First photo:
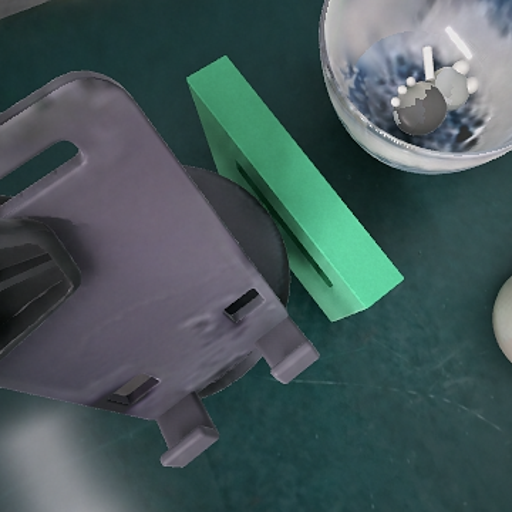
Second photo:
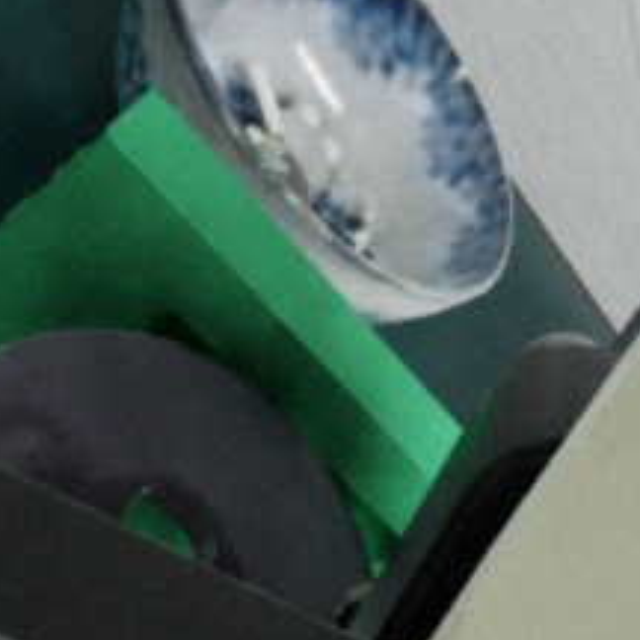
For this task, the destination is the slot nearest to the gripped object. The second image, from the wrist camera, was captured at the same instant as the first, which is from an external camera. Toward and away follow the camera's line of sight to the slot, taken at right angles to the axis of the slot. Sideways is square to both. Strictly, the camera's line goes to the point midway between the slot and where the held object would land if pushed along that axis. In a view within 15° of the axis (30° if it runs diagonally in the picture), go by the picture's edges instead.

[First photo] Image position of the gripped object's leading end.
[267, 211]
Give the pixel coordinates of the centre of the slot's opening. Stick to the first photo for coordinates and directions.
[283, 224]
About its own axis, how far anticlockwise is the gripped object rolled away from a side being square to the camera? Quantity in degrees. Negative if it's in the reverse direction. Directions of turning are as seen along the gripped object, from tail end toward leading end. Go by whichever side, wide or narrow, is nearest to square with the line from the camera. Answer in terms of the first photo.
+16
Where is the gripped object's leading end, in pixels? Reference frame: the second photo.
[275, 420]
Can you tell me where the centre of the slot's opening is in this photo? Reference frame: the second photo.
[280, 446]
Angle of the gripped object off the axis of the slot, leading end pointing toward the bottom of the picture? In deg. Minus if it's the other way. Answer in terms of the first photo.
-2
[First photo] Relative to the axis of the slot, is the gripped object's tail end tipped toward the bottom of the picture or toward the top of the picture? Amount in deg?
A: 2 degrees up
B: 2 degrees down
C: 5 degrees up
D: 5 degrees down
B
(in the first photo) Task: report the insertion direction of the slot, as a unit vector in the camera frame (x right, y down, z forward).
[0.79, -0.59, 0.18]
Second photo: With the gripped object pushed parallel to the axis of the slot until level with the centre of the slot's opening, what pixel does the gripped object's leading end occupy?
[281, 409]
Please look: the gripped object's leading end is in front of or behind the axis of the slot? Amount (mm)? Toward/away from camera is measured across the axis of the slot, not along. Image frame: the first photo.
in front, 4 mm
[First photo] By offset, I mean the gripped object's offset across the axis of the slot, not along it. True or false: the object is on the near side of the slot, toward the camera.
True
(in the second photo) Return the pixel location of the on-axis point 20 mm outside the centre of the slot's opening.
[241, 522]
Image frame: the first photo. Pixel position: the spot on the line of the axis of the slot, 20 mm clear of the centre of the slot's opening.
[241, 253]
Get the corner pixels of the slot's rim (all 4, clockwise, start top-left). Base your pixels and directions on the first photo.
[234, 157], [333, 284], [329, 288], [237, 169]
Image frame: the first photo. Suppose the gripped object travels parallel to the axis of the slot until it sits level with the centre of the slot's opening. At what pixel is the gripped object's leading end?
[273, 206]
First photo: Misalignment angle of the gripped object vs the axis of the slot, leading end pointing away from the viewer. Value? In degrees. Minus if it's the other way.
-4
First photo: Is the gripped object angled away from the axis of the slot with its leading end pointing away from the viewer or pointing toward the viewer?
toward
